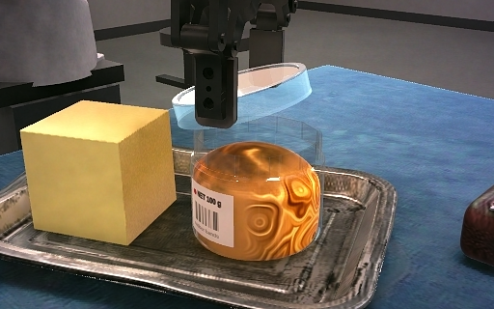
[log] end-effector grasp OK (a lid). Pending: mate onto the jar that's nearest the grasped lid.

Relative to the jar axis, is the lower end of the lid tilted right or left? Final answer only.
right
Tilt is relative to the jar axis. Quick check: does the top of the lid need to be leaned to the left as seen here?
No.
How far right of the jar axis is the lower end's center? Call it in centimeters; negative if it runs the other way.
-0.85
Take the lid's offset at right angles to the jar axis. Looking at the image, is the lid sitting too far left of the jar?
Yes
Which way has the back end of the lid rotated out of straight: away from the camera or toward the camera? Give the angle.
Away from the camera, 4.4°
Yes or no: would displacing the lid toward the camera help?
Yes
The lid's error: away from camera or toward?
Away from the camera.
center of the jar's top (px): (258, 134)
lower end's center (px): (244, 105)
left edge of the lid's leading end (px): (178, 122)
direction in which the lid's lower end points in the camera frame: [0.25, 0.93, 0.28]
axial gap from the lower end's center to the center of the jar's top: 1.72 cm
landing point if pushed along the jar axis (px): (244, 132)
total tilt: 15.0°
